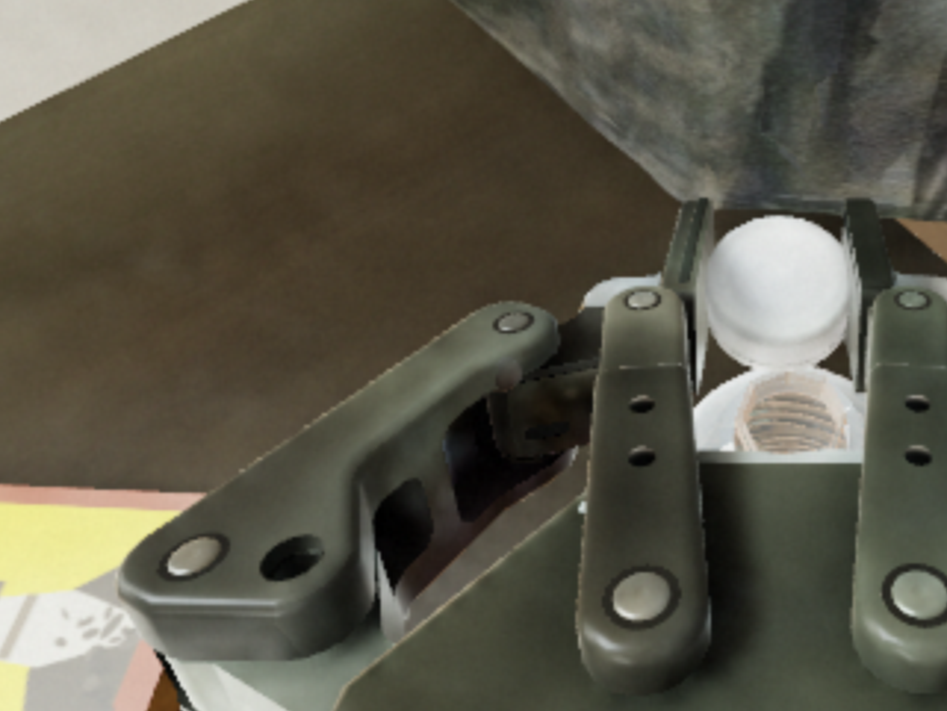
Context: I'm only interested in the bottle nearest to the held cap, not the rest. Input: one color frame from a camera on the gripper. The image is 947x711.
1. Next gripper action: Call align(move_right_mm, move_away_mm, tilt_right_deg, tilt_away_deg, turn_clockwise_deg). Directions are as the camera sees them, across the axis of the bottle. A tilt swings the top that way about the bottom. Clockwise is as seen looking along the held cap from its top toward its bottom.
align(2.5, -15.5, -1, -1, 0)
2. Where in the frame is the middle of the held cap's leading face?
(778, 306)
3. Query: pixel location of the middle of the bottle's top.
(790, 415)
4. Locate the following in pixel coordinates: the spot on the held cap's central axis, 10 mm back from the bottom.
(779, 281)
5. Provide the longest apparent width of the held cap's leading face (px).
144 px
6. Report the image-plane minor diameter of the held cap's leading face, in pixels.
126 px
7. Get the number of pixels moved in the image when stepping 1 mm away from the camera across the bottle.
4.6
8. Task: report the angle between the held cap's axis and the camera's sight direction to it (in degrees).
29 degrees
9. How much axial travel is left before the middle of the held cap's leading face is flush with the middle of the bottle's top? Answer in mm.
18.9 mm
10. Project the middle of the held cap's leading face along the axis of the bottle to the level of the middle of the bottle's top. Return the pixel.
(779, 347)
